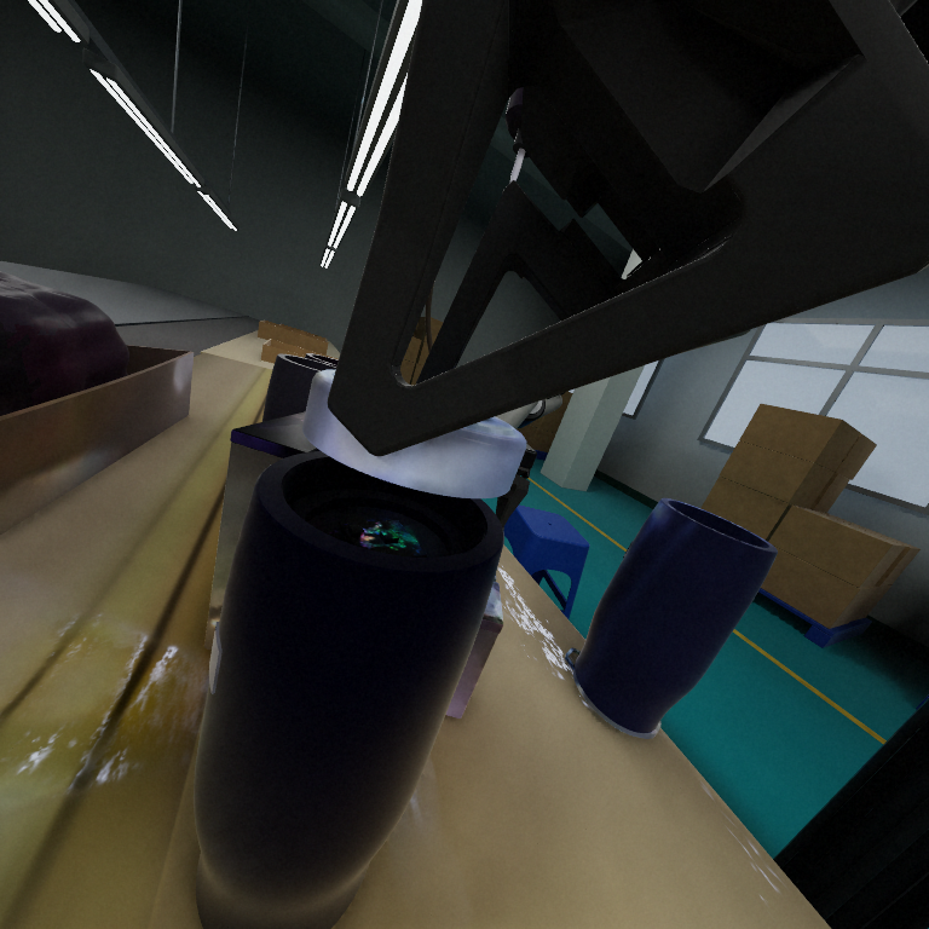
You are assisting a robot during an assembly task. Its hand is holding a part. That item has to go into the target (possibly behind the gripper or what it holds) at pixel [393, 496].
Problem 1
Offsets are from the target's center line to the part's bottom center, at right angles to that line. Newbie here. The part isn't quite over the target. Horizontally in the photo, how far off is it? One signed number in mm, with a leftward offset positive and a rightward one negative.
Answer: -2.1 mm
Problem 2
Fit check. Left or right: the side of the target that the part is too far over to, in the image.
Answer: Right
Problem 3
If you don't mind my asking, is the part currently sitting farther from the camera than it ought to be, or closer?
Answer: closer
